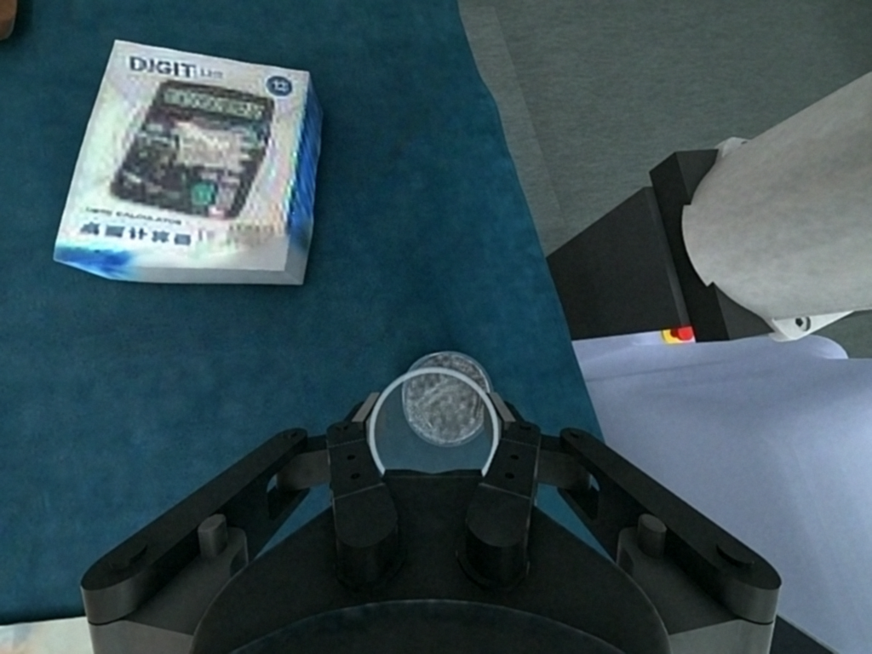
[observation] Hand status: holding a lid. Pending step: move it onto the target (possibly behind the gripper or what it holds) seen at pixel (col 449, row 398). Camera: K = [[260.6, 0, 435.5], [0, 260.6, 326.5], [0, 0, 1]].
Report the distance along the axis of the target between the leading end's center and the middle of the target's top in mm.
Unclear when looking along the axis: roughly 18 to 35 mm. A side view would help.
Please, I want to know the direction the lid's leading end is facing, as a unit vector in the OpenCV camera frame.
[0.00, 0.06, 1.00]
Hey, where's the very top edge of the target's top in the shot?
[449, 350]
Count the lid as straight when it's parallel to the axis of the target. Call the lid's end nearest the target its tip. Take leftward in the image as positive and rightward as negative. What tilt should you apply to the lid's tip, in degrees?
8°
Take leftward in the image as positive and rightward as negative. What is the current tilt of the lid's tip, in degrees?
-8°
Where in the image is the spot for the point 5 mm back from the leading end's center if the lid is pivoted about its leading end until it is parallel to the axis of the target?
[435, 430]
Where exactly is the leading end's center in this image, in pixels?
[434, 428]
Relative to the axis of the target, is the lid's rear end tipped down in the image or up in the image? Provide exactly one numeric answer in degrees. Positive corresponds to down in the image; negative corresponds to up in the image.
4
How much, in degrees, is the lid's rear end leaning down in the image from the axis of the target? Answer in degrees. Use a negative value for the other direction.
4
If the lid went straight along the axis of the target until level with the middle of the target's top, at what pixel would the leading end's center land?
[427, 414]
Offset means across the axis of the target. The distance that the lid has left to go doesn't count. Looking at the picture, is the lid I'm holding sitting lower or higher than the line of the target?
lower
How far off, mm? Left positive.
13.7 mm
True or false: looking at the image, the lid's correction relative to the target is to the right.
True
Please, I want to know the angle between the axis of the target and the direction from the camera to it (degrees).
13°
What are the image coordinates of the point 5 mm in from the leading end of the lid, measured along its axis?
[433, 431]
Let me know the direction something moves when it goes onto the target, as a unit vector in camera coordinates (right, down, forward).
[-0.13, 0.13, 0.98]
